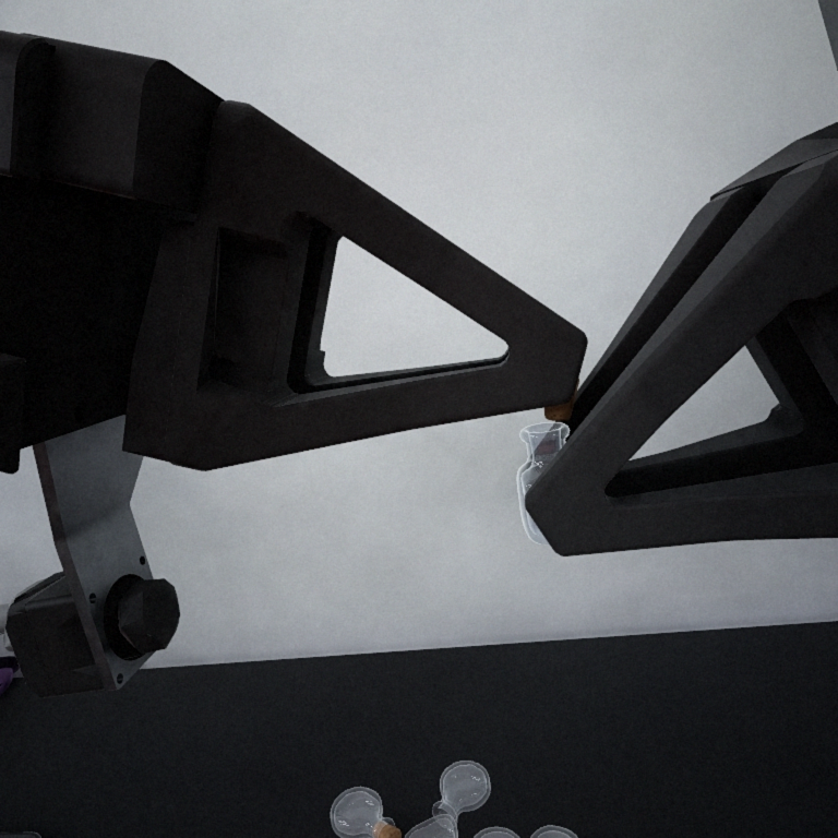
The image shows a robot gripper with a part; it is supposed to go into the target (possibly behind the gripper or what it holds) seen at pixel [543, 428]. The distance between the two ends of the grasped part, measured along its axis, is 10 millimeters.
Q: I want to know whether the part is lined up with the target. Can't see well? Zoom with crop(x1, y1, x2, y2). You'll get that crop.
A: crop(510, 350, 630, 470)
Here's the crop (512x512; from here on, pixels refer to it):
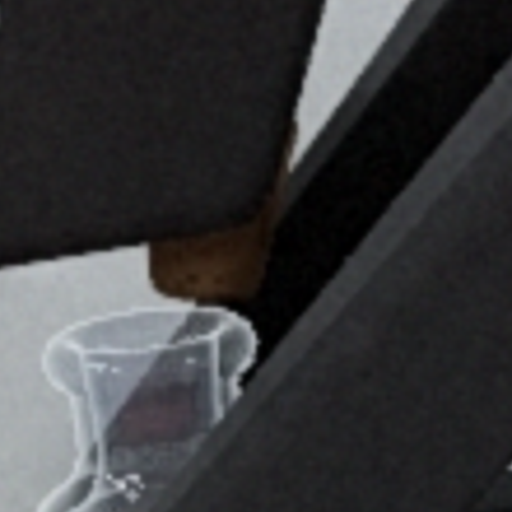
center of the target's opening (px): (145,331)
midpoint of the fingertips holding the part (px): (288,72)
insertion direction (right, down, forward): [0.14, 0.97, 0.19]
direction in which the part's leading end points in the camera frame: [-0.05, 1.00, 0.03]
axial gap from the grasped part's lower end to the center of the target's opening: 1.1 mm
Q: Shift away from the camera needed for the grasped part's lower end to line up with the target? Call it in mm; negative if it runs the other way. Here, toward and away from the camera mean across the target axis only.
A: -0.7
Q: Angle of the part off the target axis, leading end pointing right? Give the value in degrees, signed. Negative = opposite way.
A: -9
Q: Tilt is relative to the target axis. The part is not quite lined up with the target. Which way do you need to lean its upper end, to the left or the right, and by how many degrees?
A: To the left, 9°
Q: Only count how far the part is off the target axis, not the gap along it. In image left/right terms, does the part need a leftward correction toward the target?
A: Yes
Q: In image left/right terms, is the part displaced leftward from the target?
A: No
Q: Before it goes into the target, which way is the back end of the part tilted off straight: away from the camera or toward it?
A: The back end is tilted 11° away from the camera.
